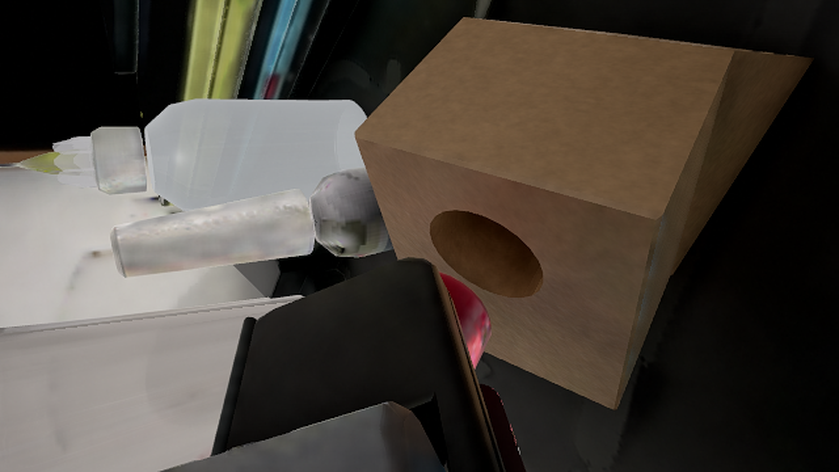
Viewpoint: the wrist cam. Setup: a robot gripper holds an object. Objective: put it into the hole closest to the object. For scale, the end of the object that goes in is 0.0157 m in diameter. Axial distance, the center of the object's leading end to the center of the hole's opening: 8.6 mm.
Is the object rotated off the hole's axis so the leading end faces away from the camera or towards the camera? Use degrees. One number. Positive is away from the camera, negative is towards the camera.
9
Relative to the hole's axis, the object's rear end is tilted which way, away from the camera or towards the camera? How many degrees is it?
towards, 9 degrees
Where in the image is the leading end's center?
[449, 303]
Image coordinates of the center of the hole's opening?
[483, 256]
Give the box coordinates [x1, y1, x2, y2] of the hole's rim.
[429, 209, 543, 297]
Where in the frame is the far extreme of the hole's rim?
[467, 281]
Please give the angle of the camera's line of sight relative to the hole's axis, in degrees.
59 degrees
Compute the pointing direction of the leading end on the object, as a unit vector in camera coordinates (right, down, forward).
[0.53, -0.60, 0.60]
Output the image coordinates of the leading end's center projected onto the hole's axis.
[453, 304]
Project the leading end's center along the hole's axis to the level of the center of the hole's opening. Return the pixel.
[480, 255]
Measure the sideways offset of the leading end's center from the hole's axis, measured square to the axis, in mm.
1 mm
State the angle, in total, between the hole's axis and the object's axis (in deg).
9 degrees
